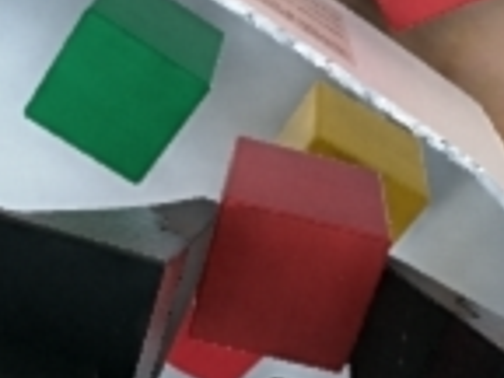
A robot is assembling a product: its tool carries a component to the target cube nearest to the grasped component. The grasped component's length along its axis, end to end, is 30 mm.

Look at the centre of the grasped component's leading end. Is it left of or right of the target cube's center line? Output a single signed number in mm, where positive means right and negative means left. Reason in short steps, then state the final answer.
Leading end at (290, 215), target cube at (337, 219)
Gap along the axis ≈ 9.0 mm
Pushed straight on, it lands at (292, 192)
Its miss has a component of 46.1 px left
Scale that way ≈ 4.61 px/mm
Offset = 46.1 / 4.61 = 10.0 mm
So: -10.0
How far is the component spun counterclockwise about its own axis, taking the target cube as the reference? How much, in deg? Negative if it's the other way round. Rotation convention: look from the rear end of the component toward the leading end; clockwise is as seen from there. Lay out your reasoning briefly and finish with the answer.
Across its leading end, its midline runs from (219, 197) to (360, 233)
Matched to the target cube, that would run from (227, 180) to (351, 249)
So it's rolled about 16° counterclockwise
So: 16
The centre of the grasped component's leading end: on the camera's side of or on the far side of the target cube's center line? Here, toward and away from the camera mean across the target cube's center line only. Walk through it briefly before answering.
Leading end at (290, 215), target cube at (337, 219)
Gap along the axis ≈ 9.0 mm
Pushed straight on, it lands at (292, 192)
Its miss has a component of 25.2 px towards the camera
Scale that way ≈ 3.85 px/mm
Offset = 25.2 / 3.85 = 6.5 mm
So: camera's side
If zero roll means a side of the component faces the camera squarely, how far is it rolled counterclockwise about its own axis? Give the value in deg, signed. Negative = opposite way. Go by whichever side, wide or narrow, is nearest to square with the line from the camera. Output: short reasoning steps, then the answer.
Across its leading end, its midline runs from (219, 197) to (360, 233)
Square to the camera, that would run from (217, 212) to (363, 219)
So it's rolled about 13° clockwise
So: -13
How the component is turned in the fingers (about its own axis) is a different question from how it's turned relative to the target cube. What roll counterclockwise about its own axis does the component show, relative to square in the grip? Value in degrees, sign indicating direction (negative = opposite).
2
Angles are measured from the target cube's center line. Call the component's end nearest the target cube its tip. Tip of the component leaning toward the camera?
No
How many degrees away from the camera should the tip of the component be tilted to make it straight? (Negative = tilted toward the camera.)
-7°
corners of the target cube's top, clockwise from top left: (315, 135), (433, 202), (355, 293), (243, 235)
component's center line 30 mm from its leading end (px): (286, 293)
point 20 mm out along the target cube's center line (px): (337, 275)
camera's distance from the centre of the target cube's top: 18.7 cm
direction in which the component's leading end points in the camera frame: [0.06, -0.44, 0.90]
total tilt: 7°
